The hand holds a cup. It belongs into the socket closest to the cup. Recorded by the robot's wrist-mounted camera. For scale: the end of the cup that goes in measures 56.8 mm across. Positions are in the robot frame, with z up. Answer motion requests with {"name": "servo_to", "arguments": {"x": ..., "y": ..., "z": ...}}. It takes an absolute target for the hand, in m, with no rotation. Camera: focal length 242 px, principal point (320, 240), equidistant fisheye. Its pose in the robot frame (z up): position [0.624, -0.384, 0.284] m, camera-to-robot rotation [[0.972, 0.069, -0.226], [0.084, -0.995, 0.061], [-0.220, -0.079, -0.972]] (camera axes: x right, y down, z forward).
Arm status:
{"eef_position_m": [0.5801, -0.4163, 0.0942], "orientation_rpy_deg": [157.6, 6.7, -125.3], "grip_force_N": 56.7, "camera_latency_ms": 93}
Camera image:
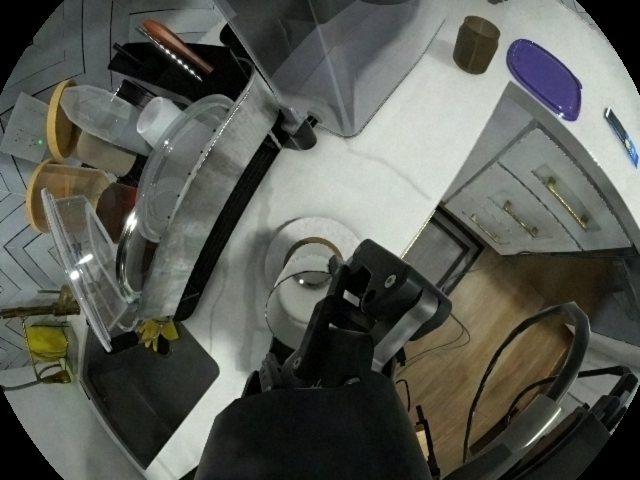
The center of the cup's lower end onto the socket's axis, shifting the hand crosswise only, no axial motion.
{"name": "servo_to", "arguments": {"x": 0.5757, "y": -0.4207, "z": 0.0942}}

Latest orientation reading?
[157.6, 6.7, -125.3]
